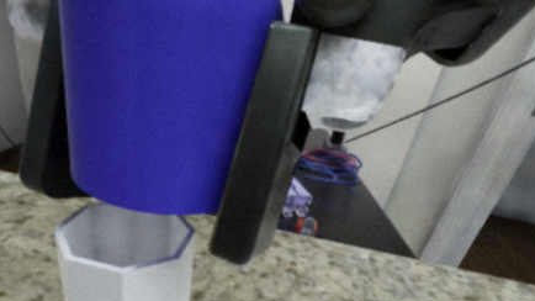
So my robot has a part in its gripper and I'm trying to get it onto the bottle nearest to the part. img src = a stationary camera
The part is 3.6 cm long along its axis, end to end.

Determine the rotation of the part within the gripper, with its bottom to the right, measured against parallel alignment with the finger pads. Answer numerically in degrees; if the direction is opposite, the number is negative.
1

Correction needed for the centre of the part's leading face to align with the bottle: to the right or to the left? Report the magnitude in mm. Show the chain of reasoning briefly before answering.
Bottom at [167, 171], bottle at [127, 229]
Gap along the axis ≈ 14.8 mm
Pushed straight on, it lands at [164, 231]
Its miss has a component of 36.4 px to the right
Scale that way ≈ 4.56 px/mm
Offset = 36.4 / 4.56 = 8.0 mm
=> 8.0 mm left
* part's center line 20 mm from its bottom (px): [173, 67]
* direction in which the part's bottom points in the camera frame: [-0.15, 0.86, 0.49]
